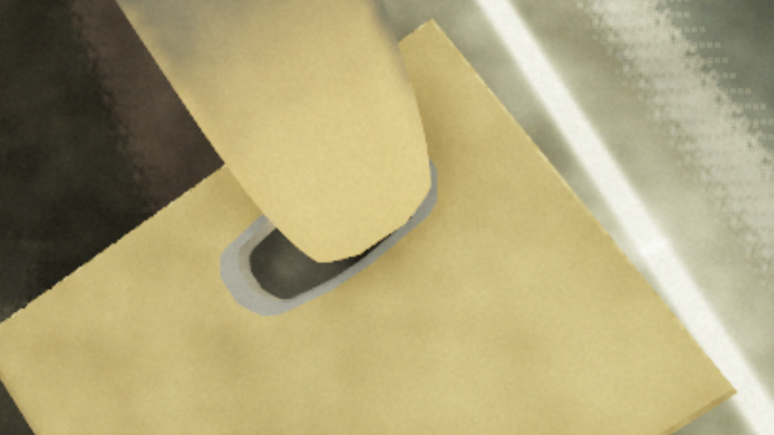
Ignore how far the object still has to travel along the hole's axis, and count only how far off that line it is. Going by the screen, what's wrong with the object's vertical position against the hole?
It's low
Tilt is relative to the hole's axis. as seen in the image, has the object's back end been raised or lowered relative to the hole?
it's been raised.
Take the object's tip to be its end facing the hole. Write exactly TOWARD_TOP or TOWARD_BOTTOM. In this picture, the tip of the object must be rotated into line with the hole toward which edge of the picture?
TOWARD_TOP
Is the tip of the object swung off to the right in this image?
Yes.
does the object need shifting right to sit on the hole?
no
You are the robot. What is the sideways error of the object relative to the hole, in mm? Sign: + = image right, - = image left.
+4.3 mm
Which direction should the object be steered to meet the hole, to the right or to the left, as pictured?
It should be steered to the left.
